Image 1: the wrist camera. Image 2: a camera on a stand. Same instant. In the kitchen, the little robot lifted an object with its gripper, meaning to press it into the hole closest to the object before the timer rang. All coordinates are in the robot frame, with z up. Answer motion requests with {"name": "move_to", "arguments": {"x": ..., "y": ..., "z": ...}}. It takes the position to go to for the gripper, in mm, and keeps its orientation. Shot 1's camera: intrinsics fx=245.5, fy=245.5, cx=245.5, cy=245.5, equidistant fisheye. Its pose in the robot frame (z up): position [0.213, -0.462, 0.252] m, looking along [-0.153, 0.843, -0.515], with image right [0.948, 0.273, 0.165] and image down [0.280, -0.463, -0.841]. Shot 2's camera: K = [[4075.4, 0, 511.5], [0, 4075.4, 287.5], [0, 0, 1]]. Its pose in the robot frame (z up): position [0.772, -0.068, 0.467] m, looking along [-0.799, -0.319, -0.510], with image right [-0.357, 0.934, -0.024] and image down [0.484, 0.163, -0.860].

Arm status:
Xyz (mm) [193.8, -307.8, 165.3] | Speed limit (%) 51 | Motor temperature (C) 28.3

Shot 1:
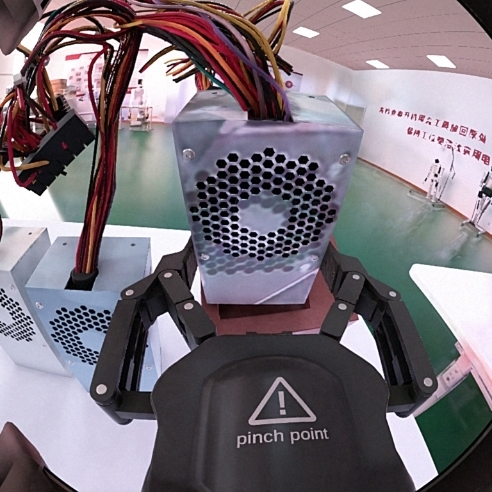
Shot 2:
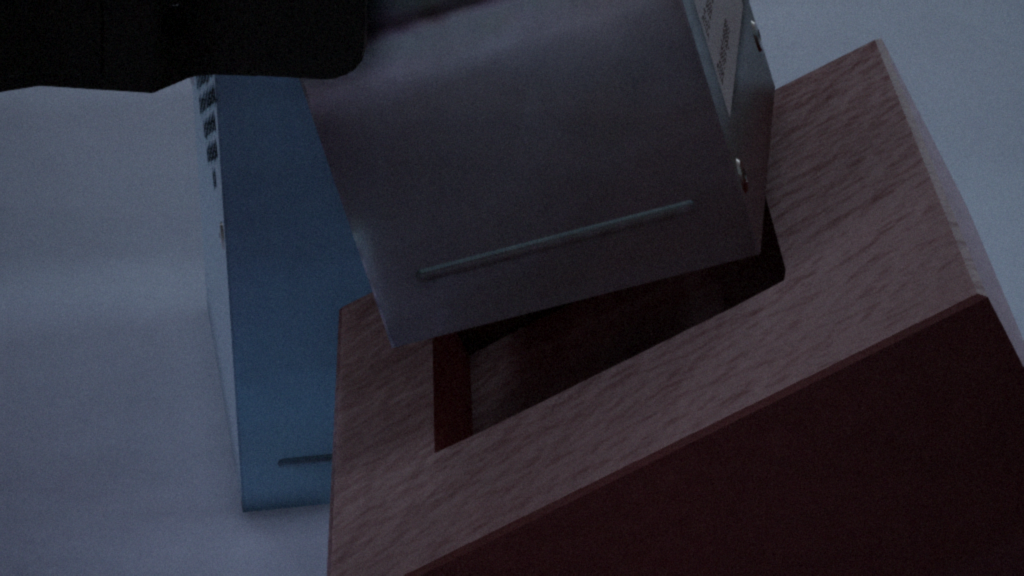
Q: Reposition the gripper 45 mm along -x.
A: {"name": "move_to", "arguments": {"x": 148.8, "y": -307.8, "z": 165.3}}
